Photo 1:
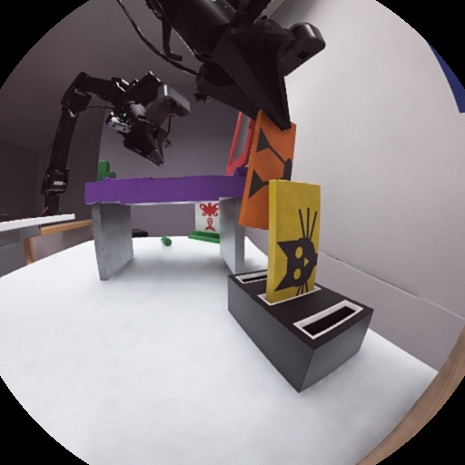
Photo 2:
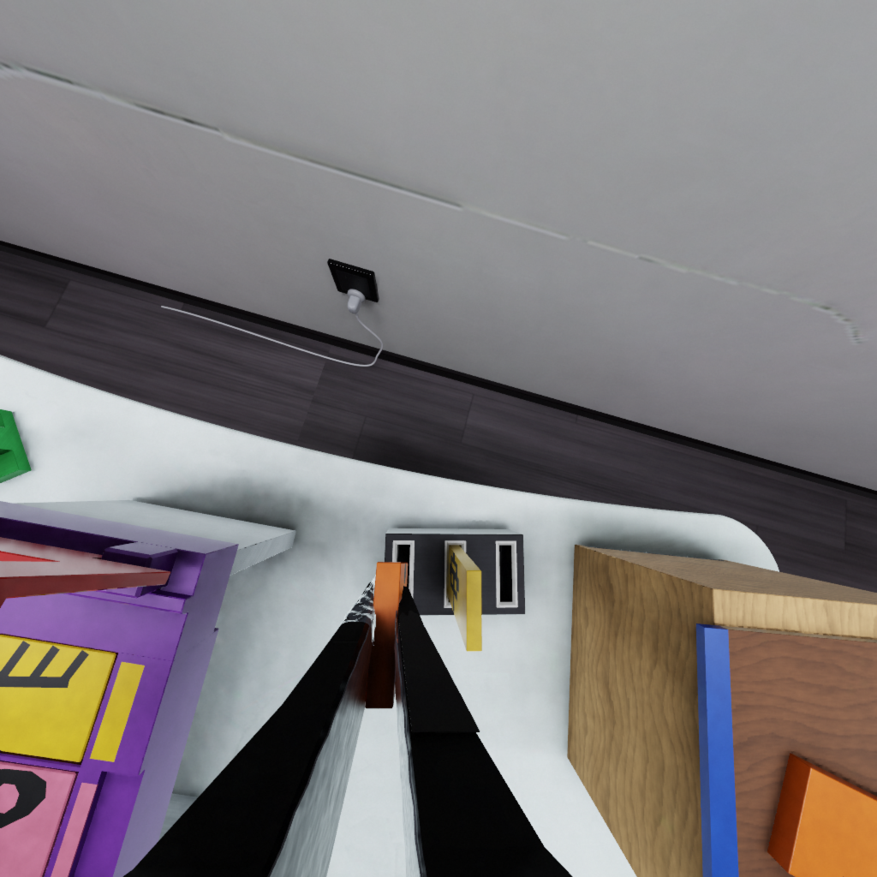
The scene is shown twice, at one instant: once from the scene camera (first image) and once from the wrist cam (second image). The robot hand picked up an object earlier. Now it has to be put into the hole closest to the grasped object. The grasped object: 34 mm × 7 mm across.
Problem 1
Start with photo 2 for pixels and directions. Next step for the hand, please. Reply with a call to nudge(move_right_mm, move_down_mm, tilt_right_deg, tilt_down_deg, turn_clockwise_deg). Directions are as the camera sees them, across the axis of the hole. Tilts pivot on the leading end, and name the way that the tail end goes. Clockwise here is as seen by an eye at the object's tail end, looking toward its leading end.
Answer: nudge(0.4, -3.0, 0, 12, -1)

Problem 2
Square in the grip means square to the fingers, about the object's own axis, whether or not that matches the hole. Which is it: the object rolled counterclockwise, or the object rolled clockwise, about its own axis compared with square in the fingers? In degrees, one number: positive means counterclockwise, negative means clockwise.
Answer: -0.7

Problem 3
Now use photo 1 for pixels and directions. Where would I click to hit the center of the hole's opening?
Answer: (263, 275)

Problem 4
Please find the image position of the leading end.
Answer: (261, 229)

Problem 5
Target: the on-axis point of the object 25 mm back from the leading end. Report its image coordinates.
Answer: (267, 195)

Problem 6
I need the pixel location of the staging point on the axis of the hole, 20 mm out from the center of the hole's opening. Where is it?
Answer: (264, 250)

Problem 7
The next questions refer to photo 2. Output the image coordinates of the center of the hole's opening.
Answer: (402, 573)

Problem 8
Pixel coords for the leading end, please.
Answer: (399, 596)

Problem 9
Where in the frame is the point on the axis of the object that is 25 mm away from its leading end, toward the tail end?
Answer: (397, 602)

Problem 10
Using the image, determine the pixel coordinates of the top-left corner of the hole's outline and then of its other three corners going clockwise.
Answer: (395, 543), (411, 543), (409, 605), (393, 605)

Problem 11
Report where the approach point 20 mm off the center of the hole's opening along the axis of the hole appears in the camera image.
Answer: (401, 582)

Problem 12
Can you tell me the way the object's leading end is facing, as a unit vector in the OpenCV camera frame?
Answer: [-0.07, 0.36, 0.93]

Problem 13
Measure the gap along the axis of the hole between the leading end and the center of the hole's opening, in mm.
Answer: 36 mm

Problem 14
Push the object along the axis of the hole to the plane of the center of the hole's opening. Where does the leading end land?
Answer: (401, 578)

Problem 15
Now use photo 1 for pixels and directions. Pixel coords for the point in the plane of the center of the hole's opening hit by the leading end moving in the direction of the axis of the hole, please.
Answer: (259, 276)

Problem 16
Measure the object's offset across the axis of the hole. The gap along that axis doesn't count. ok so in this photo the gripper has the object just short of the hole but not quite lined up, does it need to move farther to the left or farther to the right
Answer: farther to the right
